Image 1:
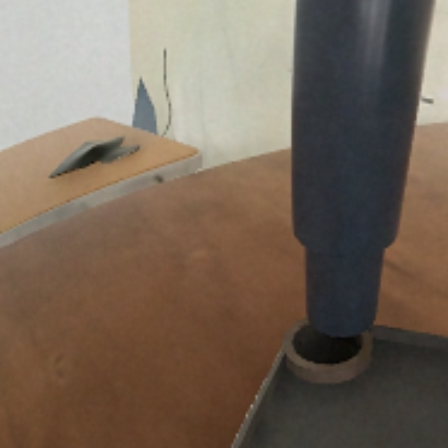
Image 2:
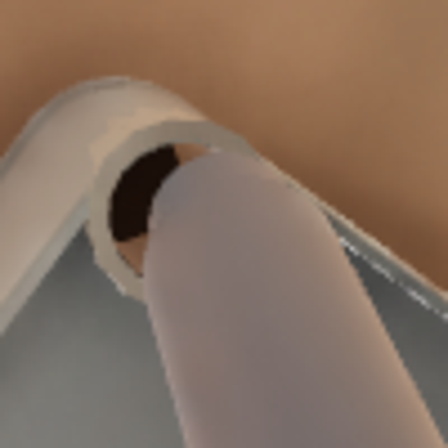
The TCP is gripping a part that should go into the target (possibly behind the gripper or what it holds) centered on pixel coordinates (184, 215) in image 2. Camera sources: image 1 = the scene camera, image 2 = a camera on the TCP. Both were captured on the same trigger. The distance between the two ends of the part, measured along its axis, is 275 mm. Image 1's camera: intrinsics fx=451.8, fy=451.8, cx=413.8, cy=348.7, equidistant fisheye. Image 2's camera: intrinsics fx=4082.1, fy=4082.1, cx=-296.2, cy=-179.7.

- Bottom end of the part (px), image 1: (341, 310)
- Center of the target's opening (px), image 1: (327, 340)
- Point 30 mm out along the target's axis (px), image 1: (328, 183)
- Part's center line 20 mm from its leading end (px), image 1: (346, 213)
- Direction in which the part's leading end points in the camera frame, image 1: [-0.14, 0.65, 0.75]
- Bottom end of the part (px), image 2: (224, 225)
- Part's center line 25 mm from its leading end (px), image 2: (250, 293)
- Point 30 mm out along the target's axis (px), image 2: (230, 241)
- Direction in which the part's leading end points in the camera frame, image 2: [0.04, -0.11, 0.99]
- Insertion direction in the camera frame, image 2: [0.00, 0.03, 1.00]
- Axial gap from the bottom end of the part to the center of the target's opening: 6.4 mm
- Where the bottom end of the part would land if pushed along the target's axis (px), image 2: (214, 220)
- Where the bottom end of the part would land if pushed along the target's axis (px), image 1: (341, 338)

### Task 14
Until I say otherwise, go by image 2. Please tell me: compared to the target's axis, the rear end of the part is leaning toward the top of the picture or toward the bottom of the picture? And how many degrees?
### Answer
8 degrees down

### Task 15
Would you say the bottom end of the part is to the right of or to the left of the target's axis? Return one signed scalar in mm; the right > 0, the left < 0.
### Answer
2.5

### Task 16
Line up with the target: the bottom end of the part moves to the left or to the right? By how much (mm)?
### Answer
2.5 mm left

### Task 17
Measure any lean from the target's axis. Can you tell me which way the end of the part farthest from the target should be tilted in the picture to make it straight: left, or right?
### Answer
Right

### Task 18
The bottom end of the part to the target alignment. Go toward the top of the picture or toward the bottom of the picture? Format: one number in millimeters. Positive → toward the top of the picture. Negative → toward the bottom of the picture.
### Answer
0.4

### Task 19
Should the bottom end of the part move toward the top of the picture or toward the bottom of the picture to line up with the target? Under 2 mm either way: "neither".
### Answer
neither
